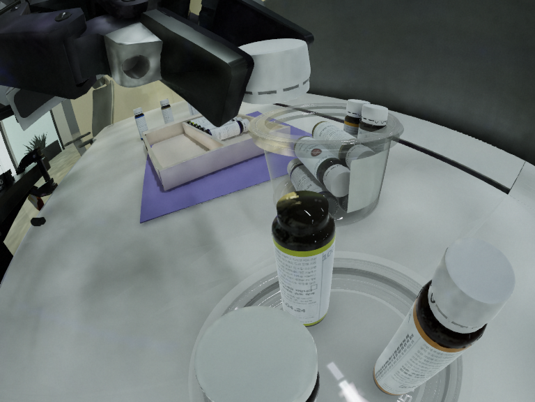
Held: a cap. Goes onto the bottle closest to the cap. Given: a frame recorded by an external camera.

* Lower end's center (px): (273, 90)
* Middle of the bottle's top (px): (302, 204)
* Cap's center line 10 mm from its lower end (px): (268, 57)
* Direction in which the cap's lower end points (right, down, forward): [0.15, 0.68, 0.72]
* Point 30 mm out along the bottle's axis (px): (296, 118)
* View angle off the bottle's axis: 56°
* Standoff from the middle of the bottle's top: 38.7 mm
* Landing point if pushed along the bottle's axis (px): (285, 202)
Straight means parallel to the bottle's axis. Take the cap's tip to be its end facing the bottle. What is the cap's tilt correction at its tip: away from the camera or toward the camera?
The tip needs 13° toward the camera.
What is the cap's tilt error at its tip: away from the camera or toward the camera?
The tip is off by 13° away from the camera.
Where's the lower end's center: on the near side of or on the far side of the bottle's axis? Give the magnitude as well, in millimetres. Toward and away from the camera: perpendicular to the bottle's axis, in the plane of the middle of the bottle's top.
Far side, 2.0 mm
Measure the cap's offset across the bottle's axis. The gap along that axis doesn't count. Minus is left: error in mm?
-5.7 mm
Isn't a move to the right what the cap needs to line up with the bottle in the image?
Yes
